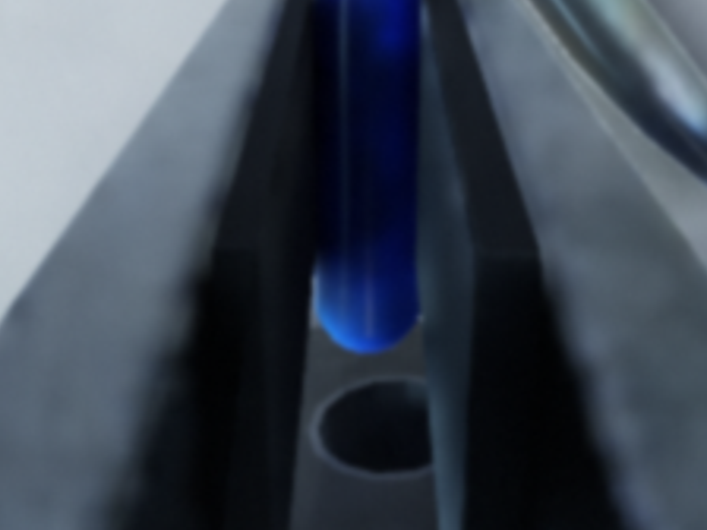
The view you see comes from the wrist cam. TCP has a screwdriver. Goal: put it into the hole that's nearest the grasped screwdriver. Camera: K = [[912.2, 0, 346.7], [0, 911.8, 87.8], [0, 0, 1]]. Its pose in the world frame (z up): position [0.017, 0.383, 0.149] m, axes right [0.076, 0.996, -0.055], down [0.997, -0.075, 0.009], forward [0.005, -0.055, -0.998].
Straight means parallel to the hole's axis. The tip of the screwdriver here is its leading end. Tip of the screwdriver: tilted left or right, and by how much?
Left by 5°
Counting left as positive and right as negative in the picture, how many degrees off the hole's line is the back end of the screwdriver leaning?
-5°
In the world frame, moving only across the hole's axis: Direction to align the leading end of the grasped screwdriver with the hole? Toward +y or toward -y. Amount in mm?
+y, 1.8 mm
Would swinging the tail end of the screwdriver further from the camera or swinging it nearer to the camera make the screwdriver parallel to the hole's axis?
further
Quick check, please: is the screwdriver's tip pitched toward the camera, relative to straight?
No
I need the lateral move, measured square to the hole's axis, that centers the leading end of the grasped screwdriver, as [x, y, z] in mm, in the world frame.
[-0.1, 1.8, -0.5]
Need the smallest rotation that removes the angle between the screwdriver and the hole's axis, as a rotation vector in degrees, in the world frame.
[1, -4, 5]
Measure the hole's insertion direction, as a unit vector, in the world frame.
[0.97, 0.00, -0.25]
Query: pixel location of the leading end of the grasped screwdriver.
(368, 330)
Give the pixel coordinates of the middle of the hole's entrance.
(392, 422)
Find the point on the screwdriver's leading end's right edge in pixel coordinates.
(413, 329)
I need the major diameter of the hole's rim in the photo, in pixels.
152 px
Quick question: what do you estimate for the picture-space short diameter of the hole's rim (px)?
91 px
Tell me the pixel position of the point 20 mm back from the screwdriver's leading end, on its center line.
(369, 159)
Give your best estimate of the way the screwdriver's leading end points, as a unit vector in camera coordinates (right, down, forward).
[0.00, 0.94, 0.33]
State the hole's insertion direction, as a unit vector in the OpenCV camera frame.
[0.09, 0.96, 0.25]
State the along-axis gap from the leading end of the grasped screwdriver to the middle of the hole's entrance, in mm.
11.9 mm
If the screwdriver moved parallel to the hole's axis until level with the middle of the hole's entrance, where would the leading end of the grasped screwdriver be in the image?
(376, 426)
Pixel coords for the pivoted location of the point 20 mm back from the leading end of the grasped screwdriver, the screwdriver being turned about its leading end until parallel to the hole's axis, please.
(352, 154)
